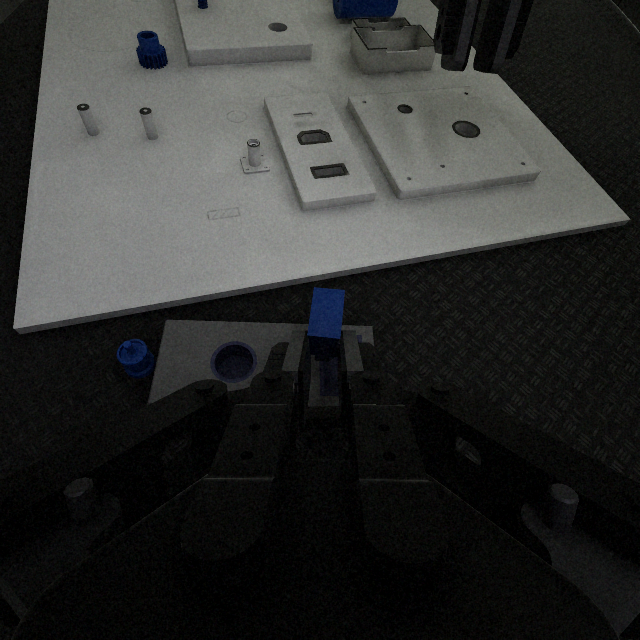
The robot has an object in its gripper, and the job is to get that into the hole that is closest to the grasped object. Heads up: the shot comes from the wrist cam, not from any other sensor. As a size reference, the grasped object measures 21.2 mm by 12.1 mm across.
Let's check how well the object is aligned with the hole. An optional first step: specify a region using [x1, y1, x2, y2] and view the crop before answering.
[230, 270, 390, 430]
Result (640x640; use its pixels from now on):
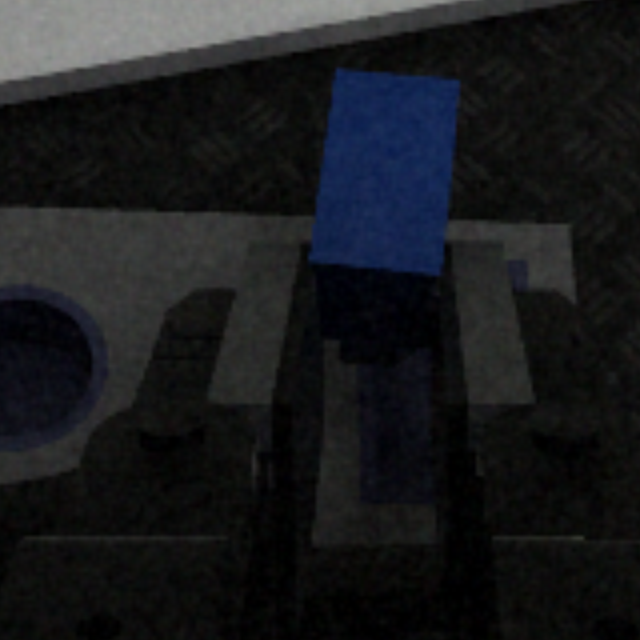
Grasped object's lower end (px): (384, 294)
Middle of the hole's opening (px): (447, 376)
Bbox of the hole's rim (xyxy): [370, 275, 528, 484]
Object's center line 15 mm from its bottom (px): (385, 229)
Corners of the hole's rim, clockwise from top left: (370, 275), (513, 279), (528, 484), (375, 481)
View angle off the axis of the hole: 27 deg
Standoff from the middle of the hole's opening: 20.0 mm
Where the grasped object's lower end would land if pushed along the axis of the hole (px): (368, 374)
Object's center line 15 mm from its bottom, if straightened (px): (399, 223)
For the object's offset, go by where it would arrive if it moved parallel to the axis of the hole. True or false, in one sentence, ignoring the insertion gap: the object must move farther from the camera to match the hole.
True, it must move farther from the camera.
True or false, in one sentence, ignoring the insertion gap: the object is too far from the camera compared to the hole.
False, it is not too far from the camera.
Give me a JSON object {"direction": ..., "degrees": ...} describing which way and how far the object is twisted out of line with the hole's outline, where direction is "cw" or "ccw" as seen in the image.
{"direction": "cw", "degrees": 7}
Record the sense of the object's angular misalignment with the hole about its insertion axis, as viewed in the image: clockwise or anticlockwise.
clockwise
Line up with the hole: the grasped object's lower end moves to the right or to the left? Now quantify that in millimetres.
9.1 mm right
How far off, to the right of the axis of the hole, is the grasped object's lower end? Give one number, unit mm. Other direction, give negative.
-9.1
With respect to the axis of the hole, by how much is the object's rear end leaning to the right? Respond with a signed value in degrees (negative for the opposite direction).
-4
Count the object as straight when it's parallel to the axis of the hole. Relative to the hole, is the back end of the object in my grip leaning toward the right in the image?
No
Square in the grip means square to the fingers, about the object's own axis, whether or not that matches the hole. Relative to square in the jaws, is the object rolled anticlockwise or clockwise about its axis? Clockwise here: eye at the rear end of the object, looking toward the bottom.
Clockwise
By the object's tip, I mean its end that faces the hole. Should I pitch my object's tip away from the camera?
No.
